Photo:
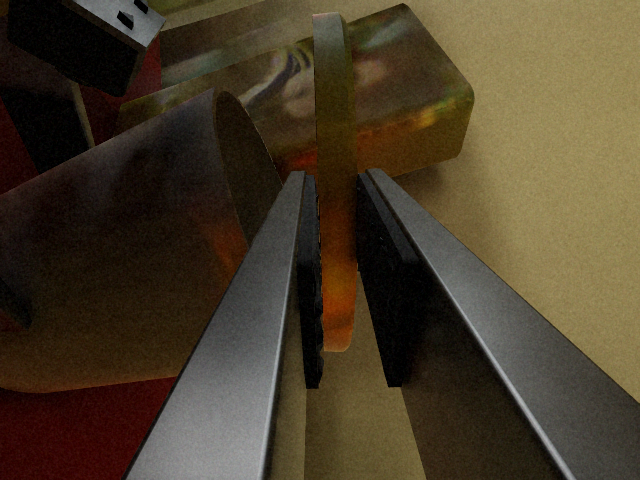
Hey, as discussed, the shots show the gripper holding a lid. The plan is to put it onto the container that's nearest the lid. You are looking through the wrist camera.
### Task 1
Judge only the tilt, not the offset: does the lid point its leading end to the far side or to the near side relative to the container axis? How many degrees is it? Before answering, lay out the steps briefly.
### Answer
If it were straight, the lid would be seen about 86° from end-on
It's seen about 90° from end-on
Its rear end leans 90 - 86 = 4° to the far side, so its leading end points to the near side
Final answer: near side, 4°
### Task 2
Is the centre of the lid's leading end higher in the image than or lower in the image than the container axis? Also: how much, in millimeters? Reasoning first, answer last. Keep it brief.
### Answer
Leading end at (318, 207), container at (282, 233)
Gap along the axis ≈ 21.2 mm
Pushed straight on, it lands at (275, 220)
Its miss has a component of 14.2 px toward the top of the picture
Scale that way ≈ 2.1 px/mm
Offset = 14.2 / 2.1 = 6.8 mm
Final answer: higher, 6.8 mm
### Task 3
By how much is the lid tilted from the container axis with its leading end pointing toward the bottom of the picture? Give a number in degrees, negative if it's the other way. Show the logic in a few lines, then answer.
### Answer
Leading end at (318, 207)
10 mm back along its center line: (340, 206)
If it were straight, that would be at (339, 200)
The difference has a component of 5.5 px toward the bottom of the picture
At about 2.19 px/mm, that's 5.5 / 2.19 = 2.5 mm
Its rear end leans asin(2.5 / 10) = 14° that way, so its leading end points toward the top of the picture
Final answer: -14
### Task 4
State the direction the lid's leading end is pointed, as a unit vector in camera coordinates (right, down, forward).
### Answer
[-1.00, 0.04, 0.00]
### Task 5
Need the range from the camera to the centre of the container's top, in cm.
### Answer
14.4 cm
